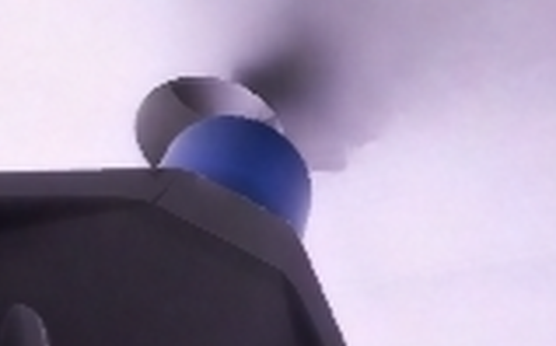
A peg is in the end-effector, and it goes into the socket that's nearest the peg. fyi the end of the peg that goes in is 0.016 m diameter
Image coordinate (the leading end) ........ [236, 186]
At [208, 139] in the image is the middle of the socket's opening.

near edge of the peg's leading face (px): [256, 117]
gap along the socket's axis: 8 mm
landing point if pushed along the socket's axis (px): [247, 140]

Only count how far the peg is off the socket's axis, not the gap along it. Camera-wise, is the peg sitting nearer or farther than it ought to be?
nearer

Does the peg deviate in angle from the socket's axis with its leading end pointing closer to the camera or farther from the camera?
farther

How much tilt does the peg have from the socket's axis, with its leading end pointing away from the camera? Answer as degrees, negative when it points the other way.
+16

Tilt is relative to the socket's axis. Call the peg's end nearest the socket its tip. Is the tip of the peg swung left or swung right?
It's swung right.

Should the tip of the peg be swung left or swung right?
It should be swung left.

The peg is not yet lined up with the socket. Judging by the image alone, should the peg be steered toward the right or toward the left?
Toward the left

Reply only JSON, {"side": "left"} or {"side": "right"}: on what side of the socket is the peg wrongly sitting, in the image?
{"side": "right"}
